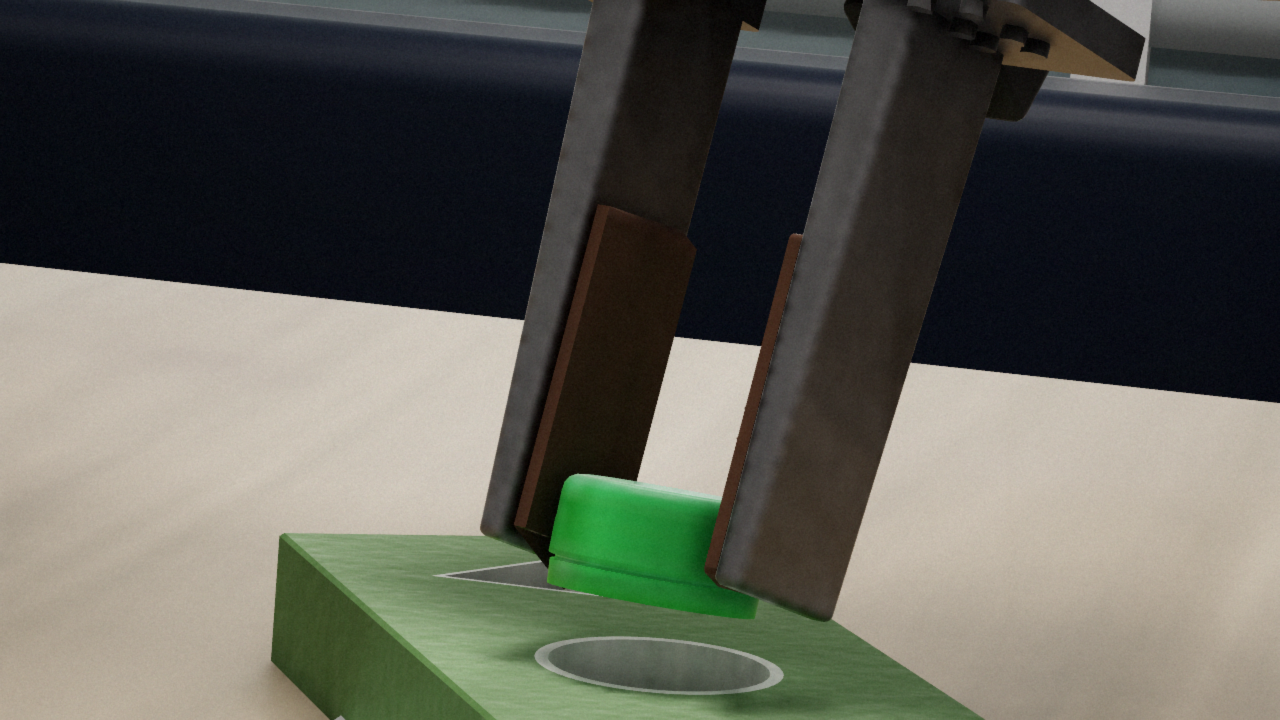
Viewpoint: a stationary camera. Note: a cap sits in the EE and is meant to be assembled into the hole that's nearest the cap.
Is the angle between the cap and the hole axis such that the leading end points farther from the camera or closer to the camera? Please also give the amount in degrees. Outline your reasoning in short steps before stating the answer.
Leading end at x=650, y=600
10 mm back along its center line: x=663, y=528
If it were straight, that would be at x=656, y=528
The difference has a component of 2.2 px farther from the camera
At about 1.39 px/mm, that's 2.2 / 1.39 = 1.6 mm
Its top leans asin(1.6 / 10) = 9° that way, so its leading end points closer to the camera
Answer: 9° closer
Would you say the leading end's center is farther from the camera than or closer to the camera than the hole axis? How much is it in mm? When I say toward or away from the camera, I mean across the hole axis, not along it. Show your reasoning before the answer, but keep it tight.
Leading end at x=650, y=600, hole at x=659, y=664
Gap along the axis ≈ 9.8 mm
Pushed straight in, it lands at x=645, y=669
Its miss has a component of 5.6 px closer to the camera
Scale that way ≈ 1.59 px/mm
Offset = 5.6 / 1.59 = 3.5 mm
Answer: 3.5 mm closer
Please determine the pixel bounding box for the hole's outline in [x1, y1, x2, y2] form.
[547, 639, 770, 691]
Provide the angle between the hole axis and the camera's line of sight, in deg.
77
